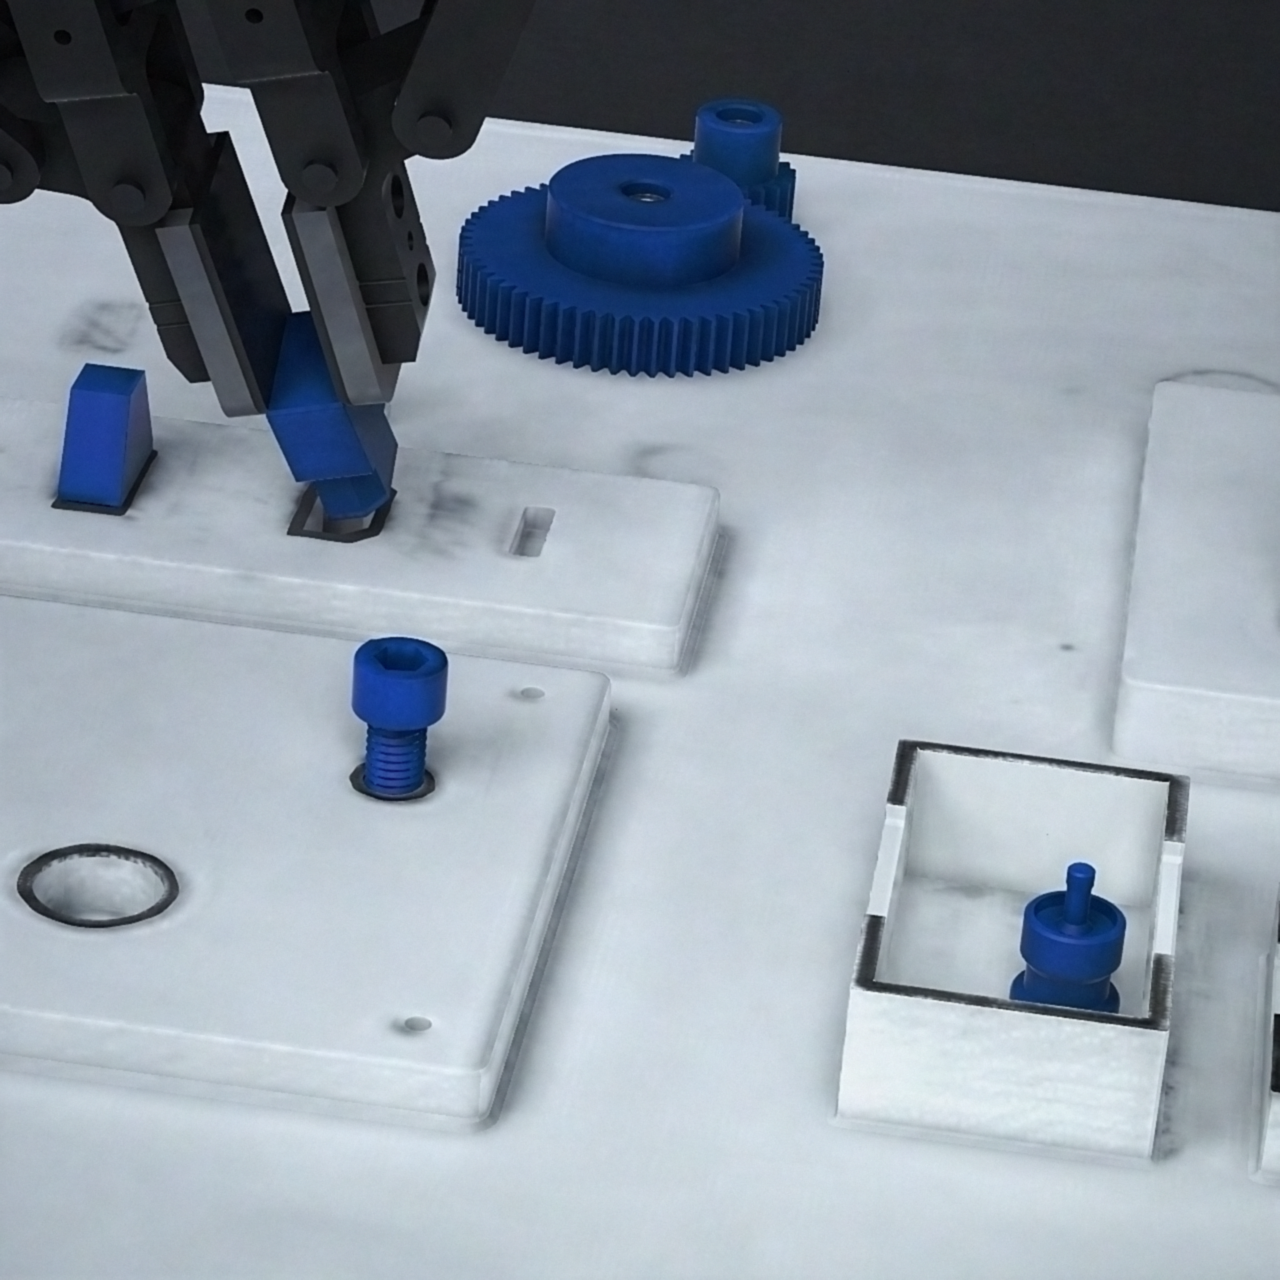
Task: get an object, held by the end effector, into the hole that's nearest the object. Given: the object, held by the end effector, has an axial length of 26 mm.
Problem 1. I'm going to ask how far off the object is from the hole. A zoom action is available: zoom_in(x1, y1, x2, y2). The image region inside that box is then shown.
zoom_in(150, 370, 500, 720)
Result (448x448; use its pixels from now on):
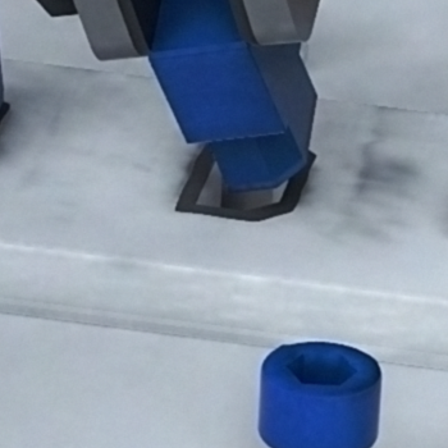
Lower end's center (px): (275,134)
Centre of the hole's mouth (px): (248,175)
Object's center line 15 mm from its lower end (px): (237,47)
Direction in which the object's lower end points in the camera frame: [0.26, 0.65, 0.72]
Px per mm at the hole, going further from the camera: 3.7
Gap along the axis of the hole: 7.3 mm
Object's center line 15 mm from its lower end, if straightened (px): (281,18)
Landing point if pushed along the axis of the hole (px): (273,189)

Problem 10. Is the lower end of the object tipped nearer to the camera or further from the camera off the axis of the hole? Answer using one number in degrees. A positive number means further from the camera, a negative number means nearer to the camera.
+20

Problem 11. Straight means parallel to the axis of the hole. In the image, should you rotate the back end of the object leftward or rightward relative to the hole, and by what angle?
Rightward, 19°

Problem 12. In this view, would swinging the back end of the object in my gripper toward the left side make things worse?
Yes

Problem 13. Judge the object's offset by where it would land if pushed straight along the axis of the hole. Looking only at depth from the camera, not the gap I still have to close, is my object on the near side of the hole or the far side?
It's on the near side.

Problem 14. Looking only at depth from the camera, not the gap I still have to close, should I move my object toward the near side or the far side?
Toward the far side.
